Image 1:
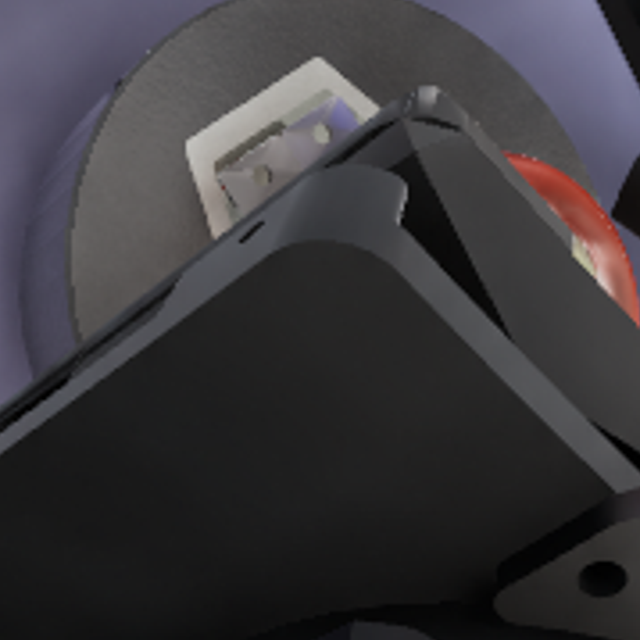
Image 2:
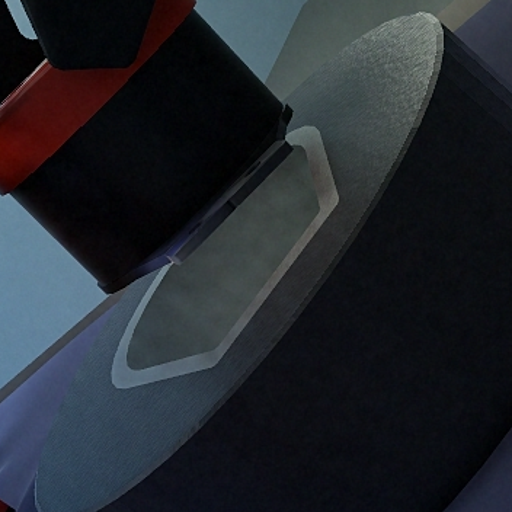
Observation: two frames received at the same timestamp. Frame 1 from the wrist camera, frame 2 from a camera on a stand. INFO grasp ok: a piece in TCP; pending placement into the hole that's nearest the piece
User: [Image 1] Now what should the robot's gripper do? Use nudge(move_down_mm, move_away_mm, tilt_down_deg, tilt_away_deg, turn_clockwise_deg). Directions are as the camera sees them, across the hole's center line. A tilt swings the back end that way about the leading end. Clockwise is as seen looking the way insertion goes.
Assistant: nudge(-2.0, 6.2, -5, 6, 0)
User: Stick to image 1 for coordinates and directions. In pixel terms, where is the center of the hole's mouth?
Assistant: [375, 274]
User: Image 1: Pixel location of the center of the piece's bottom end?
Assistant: [375, 285]
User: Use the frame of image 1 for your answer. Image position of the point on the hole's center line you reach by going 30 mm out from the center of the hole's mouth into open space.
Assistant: [458, 246]
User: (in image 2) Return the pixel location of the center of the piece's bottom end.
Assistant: [203, 201]
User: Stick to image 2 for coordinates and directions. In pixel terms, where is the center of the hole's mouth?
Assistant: [222, 260]
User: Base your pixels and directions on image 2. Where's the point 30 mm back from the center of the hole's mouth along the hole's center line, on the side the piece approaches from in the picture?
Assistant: [98, 163]
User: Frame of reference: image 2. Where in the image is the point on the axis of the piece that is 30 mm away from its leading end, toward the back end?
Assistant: [91, 85]
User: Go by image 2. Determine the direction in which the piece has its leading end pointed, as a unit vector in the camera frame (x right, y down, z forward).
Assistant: [0.69, 0.68, 0.26]
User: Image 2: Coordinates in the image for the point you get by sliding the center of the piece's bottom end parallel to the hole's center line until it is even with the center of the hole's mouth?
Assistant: [243, 233]
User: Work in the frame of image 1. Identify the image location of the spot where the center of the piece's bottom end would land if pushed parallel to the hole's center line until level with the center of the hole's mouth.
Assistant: [351, 293]
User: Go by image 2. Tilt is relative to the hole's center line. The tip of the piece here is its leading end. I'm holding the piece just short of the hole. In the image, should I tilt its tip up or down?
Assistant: Up
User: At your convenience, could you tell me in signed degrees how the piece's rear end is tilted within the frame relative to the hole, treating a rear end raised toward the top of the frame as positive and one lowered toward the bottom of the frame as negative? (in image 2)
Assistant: +7°
